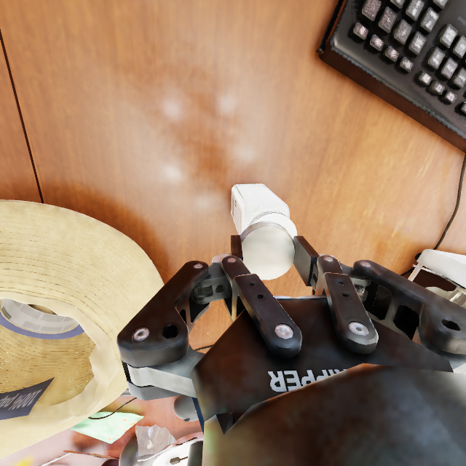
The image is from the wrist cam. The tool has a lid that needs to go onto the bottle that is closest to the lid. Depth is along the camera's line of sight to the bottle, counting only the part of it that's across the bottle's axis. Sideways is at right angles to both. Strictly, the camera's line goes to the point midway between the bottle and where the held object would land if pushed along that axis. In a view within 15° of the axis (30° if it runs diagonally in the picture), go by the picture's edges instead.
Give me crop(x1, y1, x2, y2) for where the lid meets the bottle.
crop(190, 190, 310, 310)
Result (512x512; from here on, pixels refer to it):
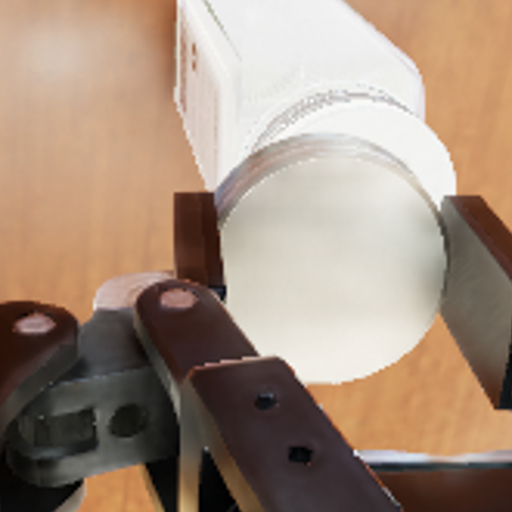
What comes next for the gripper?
Swing the lid's tail end 12.0 degrees away from the viewer, pivoting on its leading end. Shift the lid 10.1 mm to the right. Then slide it straight on.
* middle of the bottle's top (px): (355, 207)
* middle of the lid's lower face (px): (317, 250)
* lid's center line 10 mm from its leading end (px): (327, 268)
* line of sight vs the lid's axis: 21.1 degrees
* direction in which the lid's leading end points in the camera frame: [-0.04, -0.25, 0.97]
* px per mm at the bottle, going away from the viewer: 4.5
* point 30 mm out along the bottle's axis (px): (411, 291)
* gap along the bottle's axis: 5.5 mm
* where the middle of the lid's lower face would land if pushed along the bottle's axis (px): (309, 235)
